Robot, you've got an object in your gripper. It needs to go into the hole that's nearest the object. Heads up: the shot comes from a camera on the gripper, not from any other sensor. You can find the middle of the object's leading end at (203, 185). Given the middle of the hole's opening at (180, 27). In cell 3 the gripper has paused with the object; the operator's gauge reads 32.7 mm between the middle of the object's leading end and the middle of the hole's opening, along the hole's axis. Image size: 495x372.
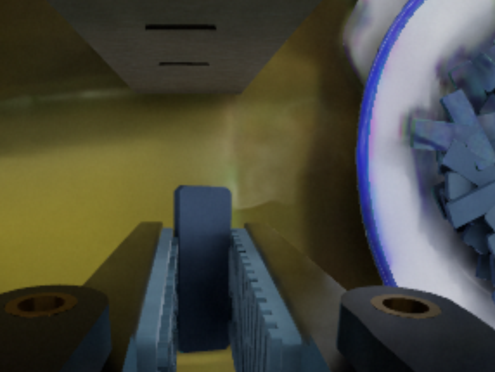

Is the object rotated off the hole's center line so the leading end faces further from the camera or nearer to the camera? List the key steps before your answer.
If it were straight, the object would be seen about 93° from end-on
It's seen about 86° from end-on
Its back end leans 93 - 86 = 7° nearer to the camera, so its leading end points further from the camera
Answer: Further

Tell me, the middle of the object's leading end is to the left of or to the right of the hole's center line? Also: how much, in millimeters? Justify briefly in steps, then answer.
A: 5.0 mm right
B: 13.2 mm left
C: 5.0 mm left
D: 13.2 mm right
Leading end at (203, 185), hole at (180, 27)
Gap along the axis ≈ 32.7 mm
Pushed straight in, it lands at (206, 27)
Its miss has a component of 25.5 px to the right
Scale that way ≈ 5.05 px/mm
Offset = 25.5 / 5.05 = 5.0 mm
Answer: A

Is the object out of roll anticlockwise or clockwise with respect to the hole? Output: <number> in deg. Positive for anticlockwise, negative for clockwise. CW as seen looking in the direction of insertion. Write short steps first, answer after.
Across its leading end, its midline runs from (176, 184) to (230, 186)
Matched to the hole, that would run from (174, 185) to (233, 185)
So it's rolled about 21° clockwise
Answer: -21
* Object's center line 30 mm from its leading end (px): (203, 331)
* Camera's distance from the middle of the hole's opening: 11.5 cm
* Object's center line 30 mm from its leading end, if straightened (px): (202, 326)
